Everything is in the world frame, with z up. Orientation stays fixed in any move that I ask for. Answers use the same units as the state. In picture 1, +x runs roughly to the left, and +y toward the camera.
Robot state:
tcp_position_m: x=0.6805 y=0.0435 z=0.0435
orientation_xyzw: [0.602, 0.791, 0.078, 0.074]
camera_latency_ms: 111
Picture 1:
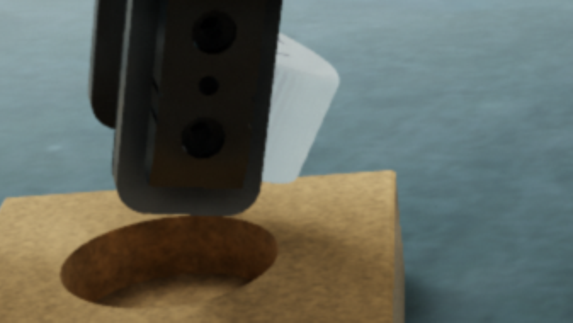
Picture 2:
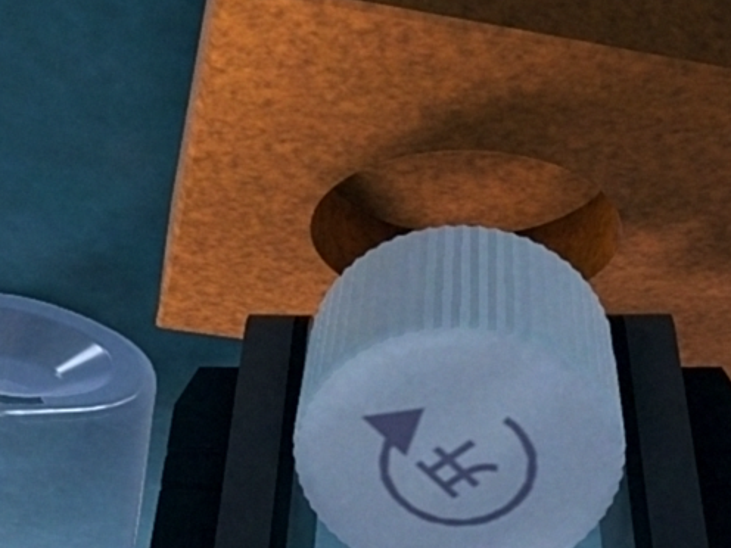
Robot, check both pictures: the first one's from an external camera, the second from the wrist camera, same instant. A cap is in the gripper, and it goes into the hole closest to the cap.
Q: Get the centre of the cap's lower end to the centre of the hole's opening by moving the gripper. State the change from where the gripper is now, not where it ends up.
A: x=0.0084 y=0.0026 z=-0.0197
